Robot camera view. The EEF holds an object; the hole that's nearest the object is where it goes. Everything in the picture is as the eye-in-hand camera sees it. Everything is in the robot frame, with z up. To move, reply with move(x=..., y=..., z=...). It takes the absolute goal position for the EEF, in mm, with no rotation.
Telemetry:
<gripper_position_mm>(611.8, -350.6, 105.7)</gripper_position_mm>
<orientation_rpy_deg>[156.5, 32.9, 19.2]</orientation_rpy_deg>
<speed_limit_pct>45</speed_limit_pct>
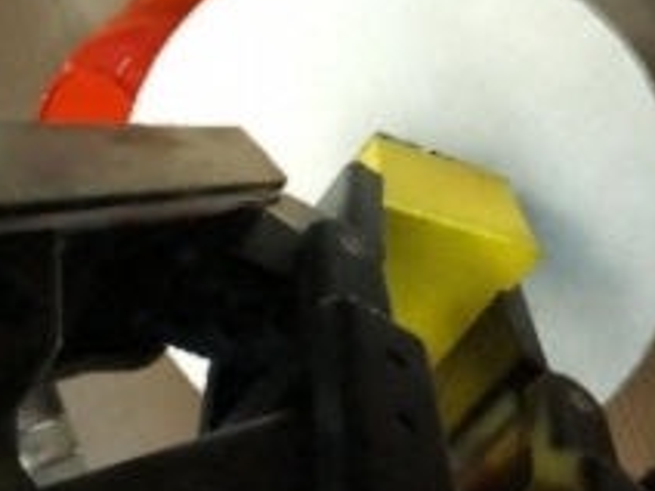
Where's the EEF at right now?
(611.8, -350.6, 105.7)

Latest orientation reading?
[156.5, 32.9, 19.2]
